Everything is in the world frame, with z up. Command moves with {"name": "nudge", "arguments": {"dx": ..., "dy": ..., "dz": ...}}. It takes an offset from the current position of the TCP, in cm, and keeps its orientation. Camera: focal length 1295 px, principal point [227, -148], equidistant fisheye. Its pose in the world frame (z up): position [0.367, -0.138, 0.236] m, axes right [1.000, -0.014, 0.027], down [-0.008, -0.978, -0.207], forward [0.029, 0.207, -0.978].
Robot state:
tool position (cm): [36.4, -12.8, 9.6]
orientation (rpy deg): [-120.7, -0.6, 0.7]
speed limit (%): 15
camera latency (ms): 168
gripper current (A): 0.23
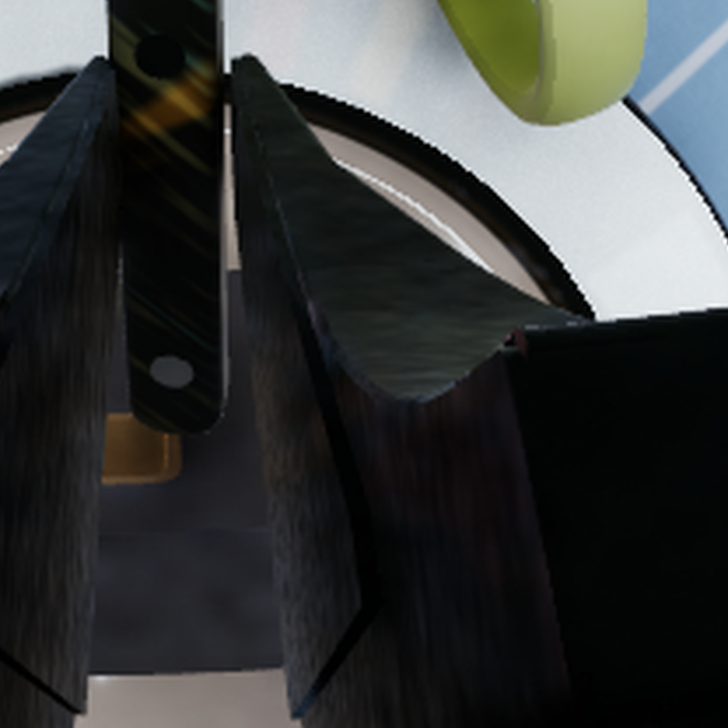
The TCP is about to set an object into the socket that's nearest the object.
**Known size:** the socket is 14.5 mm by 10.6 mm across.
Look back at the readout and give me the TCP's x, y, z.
[36.4, -12.8, 9.6]
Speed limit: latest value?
15%
